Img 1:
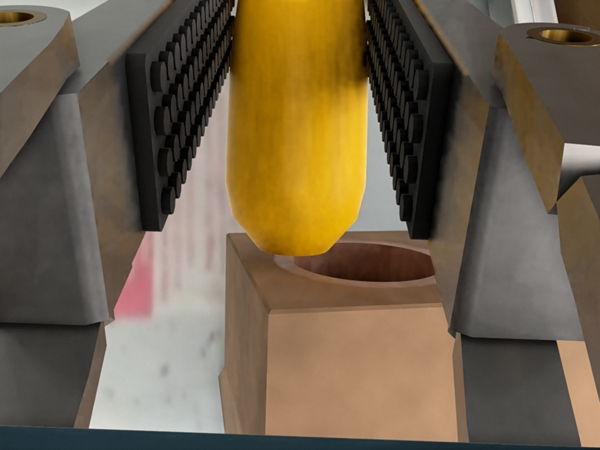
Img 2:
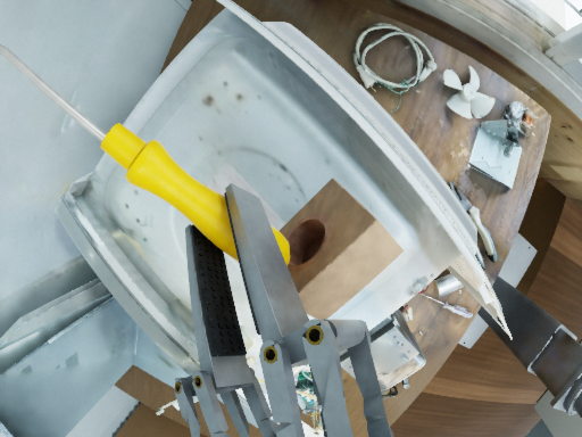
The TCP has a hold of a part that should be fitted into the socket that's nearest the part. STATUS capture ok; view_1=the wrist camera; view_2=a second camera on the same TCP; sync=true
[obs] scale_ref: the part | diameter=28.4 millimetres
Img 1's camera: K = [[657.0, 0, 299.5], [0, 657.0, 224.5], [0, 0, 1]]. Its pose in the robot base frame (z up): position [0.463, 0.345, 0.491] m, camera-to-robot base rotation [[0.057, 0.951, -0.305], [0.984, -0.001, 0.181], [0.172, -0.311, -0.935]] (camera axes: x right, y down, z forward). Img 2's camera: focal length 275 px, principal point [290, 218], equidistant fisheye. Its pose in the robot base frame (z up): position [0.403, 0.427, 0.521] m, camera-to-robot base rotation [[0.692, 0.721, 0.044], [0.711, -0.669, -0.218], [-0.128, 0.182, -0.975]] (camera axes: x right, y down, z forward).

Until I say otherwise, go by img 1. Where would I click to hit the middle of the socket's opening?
[365, 260]

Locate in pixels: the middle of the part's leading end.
[293, 248]

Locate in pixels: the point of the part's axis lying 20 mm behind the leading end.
[295, 152]

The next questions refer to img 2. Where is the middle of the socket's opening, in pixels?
[303, 241]

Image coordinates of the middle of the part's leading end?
[281, 262]

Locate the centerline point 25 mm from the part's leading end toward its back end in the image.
[251, 241]

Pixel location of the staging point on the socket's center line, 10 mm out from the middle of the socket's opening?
[293, 233]

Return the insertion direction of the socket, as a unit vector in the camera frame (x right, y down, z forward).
[0.66, 0.53, 0.53]

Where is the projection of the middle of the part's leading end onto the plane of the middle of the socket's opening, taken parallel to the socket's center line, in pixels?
[286, 264]

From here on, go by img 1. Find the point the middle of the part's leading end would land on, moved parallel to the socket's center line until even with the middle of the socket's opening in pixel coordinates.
[293, 268]

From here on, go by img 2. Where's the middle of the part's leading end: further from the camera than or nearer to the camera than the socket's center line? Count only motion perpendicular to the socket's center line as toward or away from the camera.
Further

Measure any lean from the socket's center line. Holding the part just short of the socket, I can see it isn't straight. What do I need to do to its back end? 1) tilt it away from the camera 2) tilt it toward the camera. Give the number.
2

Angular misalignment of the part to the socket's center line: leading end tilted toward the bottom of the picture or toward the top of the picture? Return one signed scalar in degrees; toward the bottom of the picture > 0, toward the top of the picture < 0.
0.2
